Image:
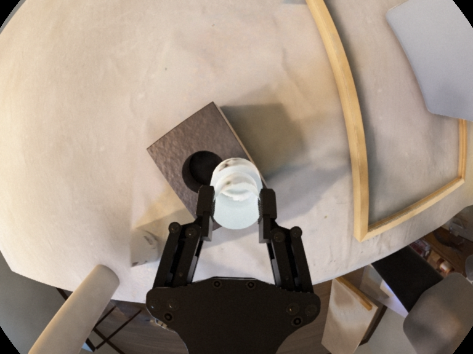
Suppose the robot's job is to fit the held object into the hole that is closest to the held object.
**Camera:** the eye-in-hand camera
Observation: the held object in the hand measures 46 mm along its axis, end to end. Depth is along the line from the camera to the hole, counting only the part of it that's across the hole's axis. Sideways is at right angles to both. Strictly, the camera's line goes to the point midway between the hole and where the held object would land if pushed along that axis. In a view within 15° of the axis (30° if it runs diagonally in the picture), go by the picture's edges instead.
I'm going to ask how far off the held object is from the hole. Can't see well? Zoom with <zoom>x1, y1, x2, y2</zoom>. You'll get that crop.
<zoom>150, 80, 330, 260</zoom>
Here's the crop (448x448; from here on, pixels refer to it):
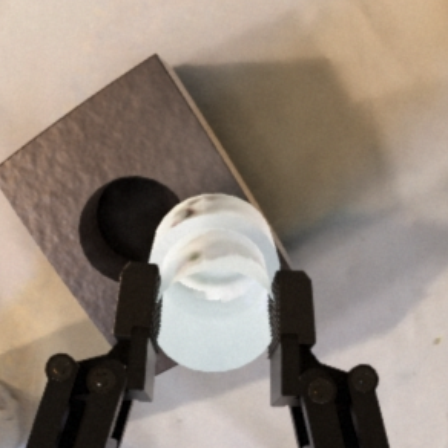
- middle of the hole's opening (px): (133, 231)
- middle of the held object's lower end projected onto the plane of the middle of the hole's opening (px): (213, 238)
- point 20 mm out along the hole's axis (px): (121, 248)
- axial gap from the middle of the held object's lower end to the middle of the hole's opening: 10.5 mm
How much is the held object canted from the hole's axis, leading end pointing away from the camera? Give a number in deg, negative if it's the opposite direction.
-8
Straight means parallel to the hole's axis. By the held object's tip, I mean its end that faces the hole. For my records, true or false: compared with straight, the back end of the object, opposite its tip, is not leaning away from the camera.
False
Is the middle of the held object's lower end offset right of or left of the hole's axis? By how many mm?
right, 26.8 mm
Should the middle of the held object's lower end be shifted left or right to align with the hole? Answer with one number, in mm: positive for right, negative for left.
-26.8
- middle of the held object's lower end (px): (213, 246)
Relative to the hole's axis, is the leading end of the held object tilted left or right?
left
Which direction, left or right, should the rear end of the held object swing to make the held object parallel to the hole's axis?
left
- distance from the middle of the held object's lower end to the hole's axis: 27.9 mm
